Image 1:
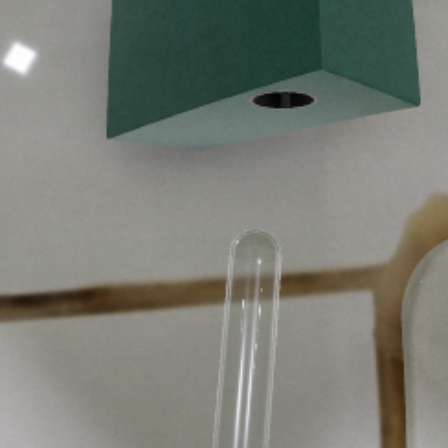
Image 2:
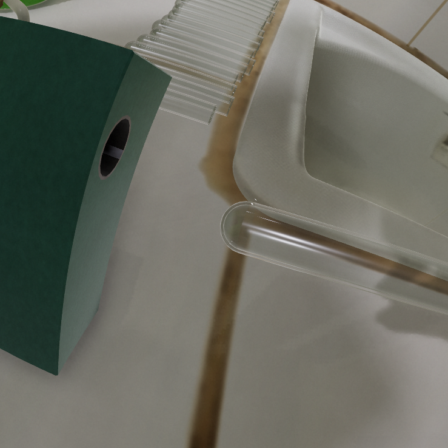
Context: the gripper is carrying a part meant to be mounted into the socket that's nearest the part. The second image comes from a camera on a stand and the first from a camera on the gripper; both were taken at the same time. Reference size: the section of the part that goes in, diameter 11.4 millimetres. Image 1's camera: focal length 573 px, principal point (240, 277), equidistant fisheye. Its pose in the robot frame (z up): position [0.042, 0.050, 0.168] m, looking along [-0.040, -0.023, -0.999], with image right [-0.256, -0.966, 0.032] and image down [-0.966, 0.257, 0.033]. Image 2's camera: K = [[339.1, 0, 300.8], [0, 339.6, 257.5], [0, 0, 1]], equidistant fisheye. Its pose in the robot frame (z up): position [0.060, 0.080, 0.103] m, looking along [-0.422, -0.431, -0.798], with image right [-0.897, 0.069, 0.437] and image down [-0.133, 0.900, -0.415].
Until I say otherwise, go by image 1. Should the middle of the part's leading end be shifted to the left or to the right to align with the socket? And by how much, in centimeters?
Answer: Right, 0.62 cm
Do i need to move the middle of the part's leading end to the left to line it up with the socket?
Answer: No
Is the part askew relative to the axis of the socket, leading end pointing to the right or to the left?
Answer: Right
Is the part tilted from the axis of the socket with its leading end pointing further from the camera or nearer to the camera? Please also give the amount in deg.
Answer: Further, 18°
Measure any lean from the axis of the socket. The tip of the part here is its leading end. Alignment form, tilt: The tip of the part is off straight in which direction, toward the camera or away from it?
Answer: The tip is off straight by 18° away from the camera.
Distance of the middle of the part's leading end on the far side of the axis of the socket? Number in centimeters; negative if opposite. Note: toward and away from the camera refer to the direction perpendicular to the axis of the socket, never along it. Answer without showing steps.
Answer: 0.15
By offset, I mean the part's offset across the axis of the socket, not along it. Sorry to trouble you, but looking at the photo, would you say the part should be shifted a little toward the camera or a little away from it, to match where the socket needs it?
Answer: toward
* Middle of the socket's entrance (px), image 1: (283, 100)
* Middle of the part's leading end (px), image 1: (257, 230)
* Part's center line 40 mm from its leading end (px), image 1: (243, 414)
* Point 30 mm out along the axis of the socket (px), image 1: (285, 234)
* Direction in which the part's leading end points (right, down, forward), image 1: [0.08, -0.96, 0.28]
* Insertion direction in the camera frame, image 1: [-0.01, -1.00, -0.03]
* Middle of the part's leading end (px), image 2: (221, 220)
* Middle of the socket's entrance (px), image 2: (115, 147)
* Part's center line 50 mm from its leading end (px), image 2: (438, 286)
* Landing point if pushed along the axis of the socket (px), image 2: (102, 172)
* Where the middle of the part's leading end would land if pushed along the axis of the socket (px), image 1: (255, 102)
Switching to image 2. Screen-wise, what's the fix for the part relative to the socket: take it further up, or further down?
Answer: Take it further up on the screen.
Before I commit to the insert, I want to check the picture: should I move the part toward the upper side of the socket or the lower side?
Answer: Move it toward the upper side in the picture.
